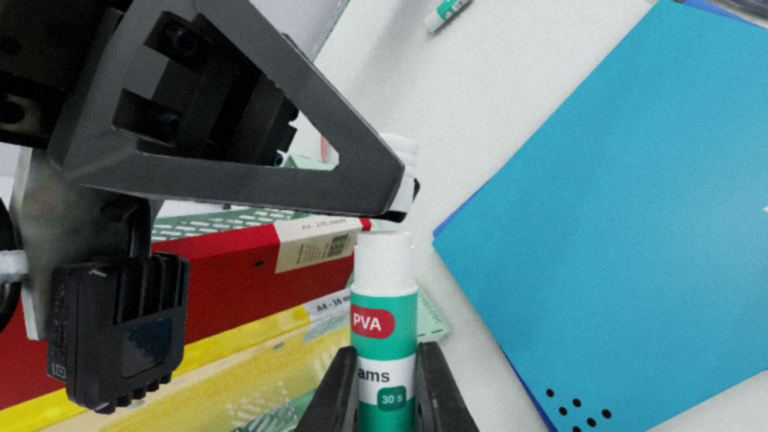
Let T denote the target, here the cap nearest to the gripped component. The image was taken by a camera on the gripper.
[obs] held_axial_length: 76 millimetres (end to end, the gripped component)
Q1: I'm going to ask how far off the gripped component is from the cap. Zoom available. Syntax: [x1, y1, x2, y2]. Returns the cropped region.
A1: [230, 152, 510, 432]
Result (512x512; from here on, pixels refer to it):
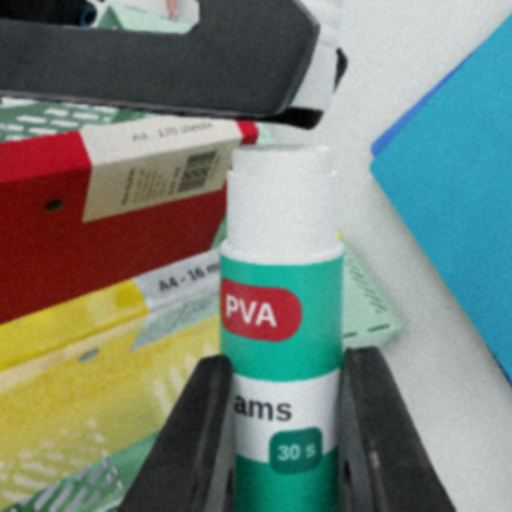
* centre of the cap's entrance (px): [269, 103]
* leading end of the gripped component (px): [282, 146]
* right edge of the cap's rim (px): [324, 110]
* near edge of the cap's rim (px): [268, 102]
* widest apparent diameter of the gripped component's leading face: 100 px
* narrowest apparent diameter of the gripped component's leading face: 6 px
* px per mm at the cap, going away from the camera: 0.1
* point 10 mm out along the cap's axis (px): [262, 165]
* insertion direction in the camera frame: [0.12, -0.99, 0.00]
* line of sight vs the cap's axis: 89.0 degrees
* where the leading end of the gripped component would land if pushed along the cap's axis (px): [287, 105]
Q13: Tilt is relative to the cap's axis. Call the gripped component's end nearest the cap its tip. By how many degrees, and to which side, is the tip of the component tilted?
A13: 6.5° to the left
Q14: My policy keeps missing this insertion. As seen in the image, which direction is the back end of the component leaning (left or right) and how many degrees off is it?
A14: Right, 6.5 degrees
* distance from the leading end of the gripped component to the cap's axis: 3 mm
